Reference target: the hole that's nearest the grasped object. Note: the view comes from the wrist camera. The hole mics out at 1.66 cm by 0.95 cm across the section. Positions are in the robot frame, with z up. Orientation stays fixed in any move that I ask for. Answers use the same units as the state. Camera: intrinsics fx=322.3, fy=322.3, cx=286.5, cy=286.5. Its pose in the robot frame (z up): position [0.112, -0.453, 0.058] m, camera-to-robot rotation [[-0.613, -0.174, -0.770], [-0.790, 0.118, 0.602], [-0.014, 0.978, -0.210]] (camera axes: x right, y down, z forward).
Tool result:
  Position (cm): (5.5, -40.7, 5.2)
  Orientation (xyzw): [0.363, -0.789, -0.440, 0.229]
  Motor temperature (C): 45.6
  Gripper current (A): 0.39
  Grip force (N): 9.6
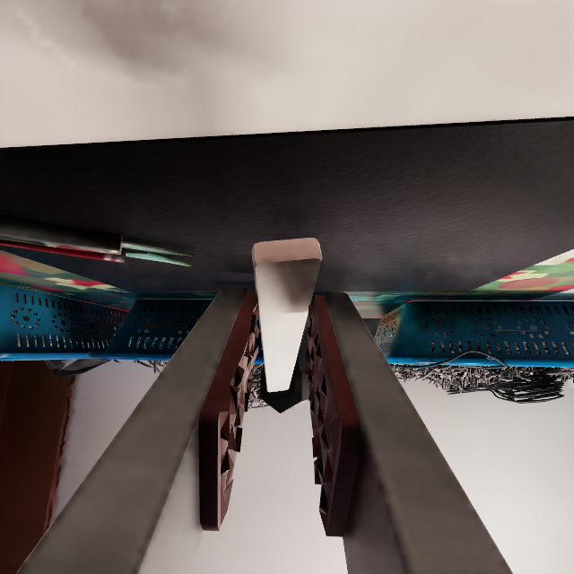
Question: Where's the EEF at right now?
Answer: (5.5, -40.7, 5.2)
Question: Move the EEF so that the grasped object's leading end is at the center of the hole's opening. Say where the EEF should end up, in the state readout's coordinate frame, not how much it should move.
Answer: (5.1, -40.6, 5.2)
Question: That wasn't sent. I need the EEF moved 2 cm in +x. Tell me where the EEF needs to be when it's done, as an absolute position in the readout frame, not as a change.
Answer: (7.5, -40.7, 5.2)
